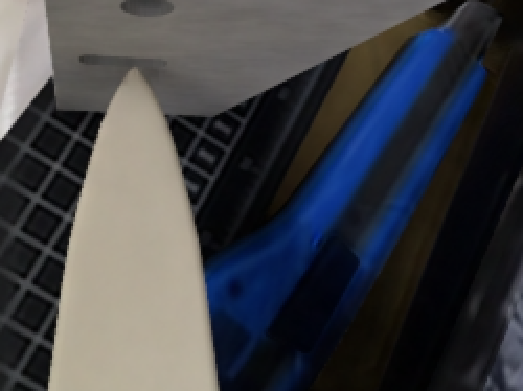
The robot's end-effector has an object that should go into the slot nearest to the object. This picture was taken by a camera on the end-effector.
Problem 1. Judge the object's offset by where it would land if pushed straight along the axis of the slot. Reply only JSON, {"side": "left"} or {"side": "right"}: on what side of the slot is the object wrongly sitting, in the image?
{"side": "right"}
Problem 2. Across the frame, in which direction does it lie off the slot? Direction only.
right
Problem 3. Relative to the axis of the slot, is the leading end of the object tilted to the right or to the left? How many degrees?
0.8° left
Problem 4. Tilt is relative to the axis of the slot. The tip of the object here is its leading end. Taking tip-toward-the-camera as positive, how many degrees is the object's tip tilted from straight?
-13.4 degrees
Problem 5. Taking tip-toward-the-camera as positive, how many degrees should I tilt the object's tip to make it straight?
13.4 degrees
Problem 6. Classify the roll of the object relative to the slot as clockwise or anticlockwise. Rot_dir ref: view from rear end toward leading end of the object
Anticlockwise
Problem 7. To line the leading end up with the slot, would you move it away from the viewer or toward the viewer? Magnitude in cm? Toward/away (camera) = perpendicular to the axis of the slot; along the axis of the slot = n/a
0.15 cm toward
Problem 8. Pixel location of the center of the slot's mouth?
(123, 61)
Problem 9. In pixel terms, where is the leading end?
(135, 68)
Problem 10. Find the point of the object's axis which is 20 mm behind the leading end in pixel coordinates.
(134, 179)
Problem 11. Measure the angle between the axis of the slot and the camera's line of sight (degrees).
75.7
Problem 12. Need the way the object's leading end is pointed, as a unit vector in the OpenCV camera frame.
[-0.02, -0.92, 0.38]
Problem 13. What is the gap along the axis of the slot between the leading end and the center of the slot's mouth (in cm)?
0.08
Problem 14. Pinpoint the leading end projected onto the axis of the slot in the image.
(123, 66)
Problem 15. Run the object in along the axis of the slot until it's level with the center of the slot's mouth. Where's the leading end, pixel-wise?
(135, 64)
